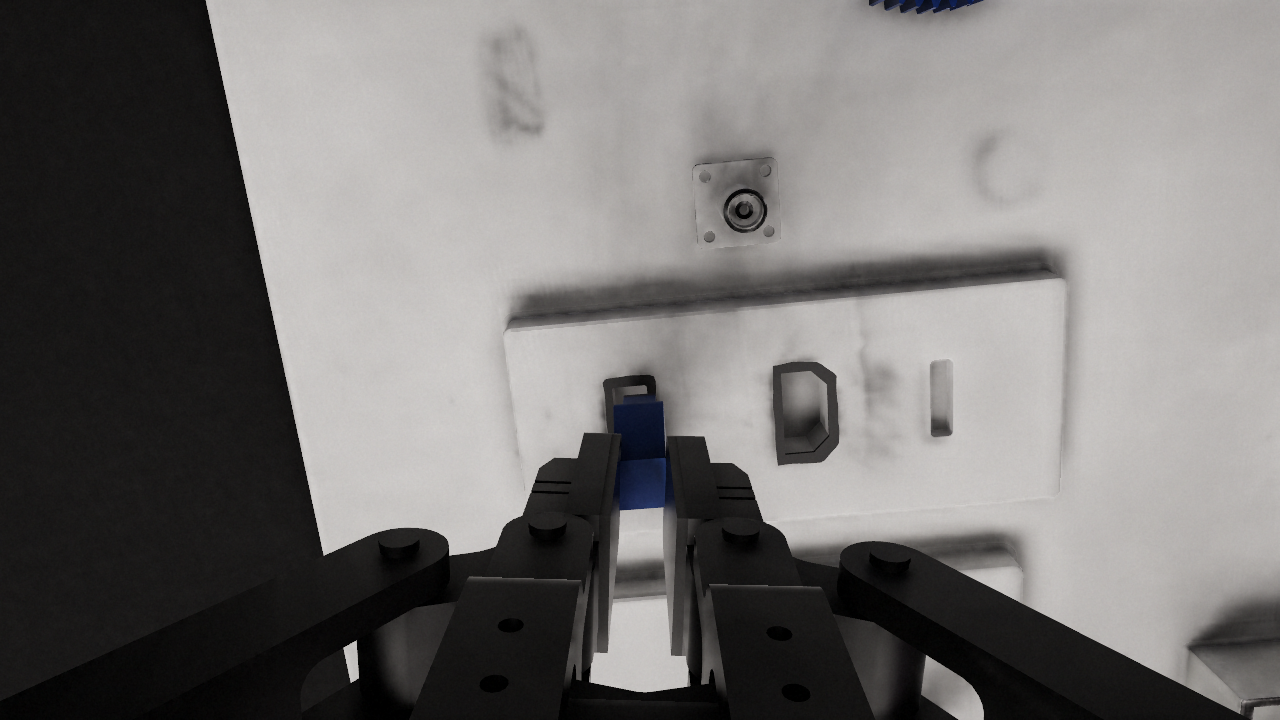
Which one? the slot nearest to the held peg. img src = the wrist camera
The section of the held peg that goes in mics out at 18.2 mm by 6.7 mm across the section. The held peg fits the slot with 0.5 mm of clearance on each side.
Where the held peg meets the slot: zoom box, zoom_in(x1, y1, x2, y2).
zoom_in(560, 350, 740, 530)
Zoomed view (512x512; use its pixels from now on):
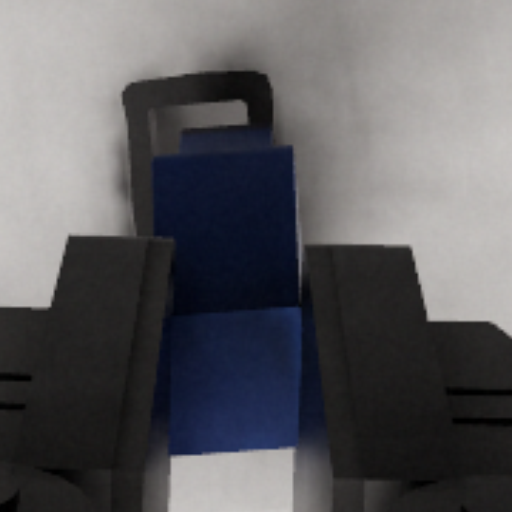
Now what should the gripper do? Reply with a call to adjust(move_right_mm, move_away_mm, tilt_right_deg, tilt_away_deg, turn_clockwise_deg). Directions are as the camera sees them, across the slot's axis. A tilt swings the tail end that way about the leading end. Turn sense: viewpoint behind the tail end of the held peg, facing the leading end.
adjust(-2.1, 0.0, 0, 1, -1)
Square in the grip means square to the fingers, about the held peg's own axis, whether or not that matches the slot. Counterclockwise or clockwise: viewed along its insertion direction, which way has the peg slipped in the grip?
It has slipped counterclockwise in the grip.
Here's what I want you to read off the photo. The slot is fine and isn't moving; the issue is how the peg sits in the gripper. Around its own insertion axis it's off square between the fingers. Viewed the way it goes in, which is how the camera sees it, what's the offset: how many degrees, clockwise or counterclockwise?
6 degrees counterclockwise
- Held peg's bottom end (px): [236, 243]
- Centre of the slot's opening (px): [208, 225]
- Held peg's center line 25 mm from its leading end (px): [233, 376]
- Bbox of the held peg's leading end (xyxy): [180, 122, 291, 361]
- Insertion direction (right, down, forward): [0.00, -0.27, 0.96]
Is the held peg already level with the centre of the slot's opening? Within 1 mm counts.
No
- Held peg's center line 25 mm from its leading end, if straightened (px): [236, 380]
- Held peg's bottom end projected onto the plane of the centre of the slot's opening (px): [236, 226]
